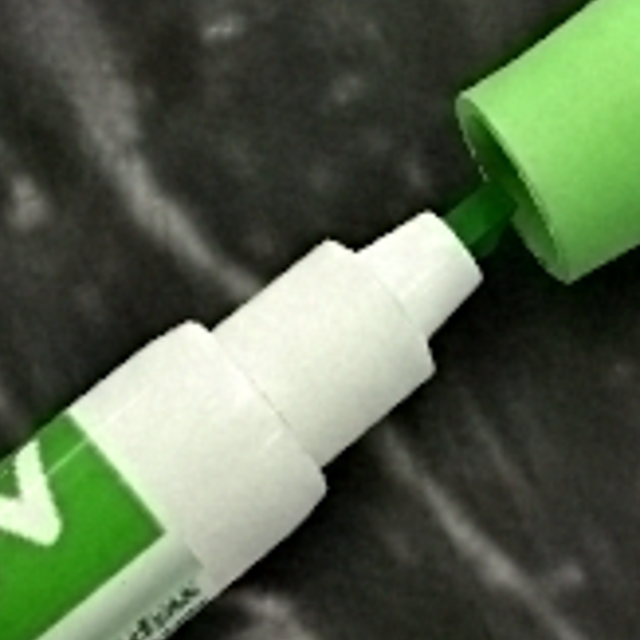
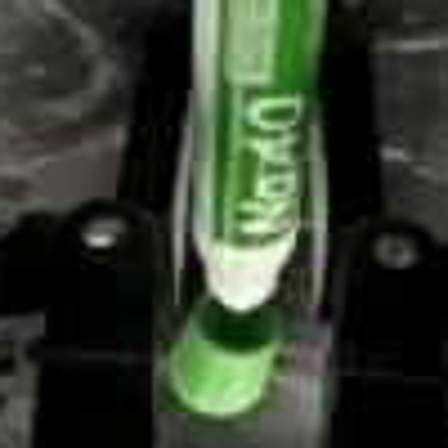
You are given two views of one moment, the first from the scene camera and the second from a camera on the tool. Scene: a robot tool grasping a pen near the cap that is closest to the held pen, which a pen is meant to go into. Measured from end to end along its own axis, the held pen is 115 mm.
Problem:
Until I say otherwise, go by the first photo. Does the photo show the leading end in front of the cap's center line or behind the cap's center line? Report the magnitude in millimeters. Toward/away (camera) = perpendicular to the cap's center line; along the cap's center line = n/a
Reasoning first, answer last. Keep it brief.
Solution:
The first photo: leading end at (506, 197), cap at (511, 190)
The second photo: leading end at (238, 314), cap at (238, 318)
Let g be the gap along the axis, d the offset away from the first photo's camera, and s the offset downward in the first photo
s ≈ 0.3 mm
In the first photo it looks 0.6 mm out along the axis: 0.99 g + 0.17 d = 0.6
In the second photo it looks 0.7 mm out along the axis: 0.5 g + 0.86 d + 0.05 s = 0.7
Solving: g = 0.5 mm, d = 0.5 mm
Final answer: Behind, 0.5 mm
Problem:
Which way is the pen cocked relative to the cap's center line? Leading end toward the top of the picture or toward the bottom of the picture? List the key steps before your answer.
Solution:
Leading end at (506, 197)
30 mm back along its center line: (181, 463)
If it were straight, that would be at (145, 412)
The difference has a component of 62.1 px toward the bottom of the picture
At about 14.3 px/mm, that's 62.1 / 14.3 = 4.3 mm
Its tail end leans asin(4.3 / 30) = 8° that way, so its leading end points toward the top of the picture
Final answer: Up
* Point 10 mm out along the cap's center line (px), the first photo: (392, 261)
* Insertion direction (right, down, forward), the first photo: [0.86, -0.50, 0.12]
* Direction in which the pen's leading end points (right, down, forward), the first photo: [0.77, -0.62, 0.17]
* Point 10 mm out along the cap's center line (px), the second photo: (249, 291)
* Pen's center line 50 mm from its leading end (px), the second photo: (249, 149)
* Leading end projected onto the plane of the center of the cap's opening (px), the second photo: (238, 315)
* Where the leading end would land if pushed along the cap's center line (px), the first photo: (512, 194)
